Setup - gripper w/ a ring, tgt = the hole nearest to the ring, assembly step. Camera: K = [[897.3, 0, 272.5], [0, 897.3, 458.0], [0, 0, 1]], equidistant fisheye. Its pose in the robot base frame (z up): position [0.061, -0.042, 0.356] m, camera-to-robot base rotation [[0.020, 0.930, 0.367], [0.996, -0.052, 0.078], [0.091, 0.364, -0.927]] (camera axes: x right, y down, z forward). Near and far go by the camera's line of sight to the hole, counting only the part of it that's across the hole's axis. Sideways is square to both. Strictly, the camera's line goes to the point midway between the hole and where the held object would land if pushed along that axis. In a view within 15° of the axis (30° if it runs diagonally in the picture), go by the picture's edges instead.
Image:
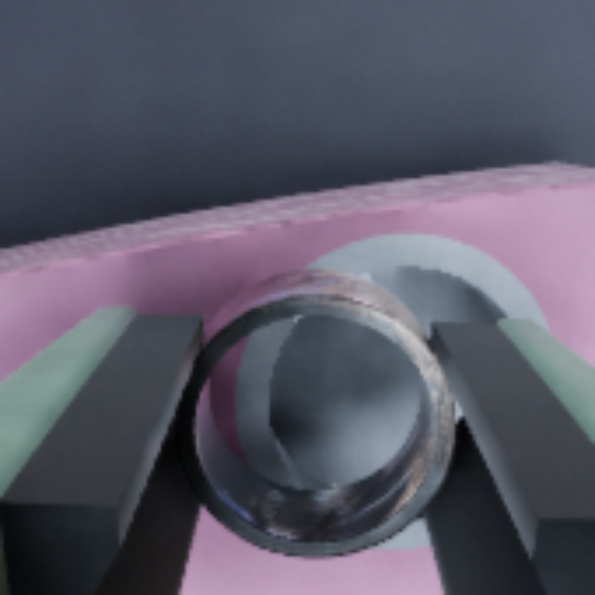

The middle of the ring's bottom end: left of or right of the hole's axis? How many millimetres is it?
Left, 8.6 mm

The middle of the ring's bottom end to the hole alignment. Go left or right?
Right

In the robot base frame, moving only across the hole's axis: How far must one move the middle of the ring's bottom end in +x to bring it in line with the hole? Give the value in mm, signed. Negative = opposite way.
+2.8

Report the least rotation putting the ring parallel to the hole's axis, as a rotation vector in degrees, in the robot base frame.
[-7, 0, 0]

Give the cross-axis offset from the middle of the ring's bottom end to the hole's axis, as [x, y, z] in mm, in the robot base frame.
[2.8, 11.6, 0.0]

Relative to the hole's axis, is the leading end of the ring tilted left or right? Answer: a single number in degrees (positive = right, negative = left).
+7

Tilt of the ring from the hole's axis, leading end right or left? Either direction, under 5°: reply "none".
Right

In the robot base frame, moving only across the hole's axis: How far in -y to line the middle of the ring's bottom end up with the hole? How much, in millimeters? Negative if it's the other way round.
-11.6

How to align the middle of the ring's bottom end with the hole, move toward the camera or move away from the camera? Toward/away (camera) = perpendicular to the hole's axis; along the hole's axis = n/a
Away

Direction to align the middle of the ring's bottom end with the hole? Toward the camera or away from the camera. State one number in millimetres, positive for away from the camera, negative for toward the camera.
+8.3
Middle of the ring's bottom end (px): (315, 392)
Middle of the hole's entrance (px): (403, 400)
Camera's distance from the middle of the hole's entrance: 11.2 cm
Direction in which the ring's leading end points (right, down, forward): [0.04, -0.37, 0.93]
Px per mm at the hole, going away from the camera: 7.4
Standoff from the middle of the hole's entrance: 3.8 mm
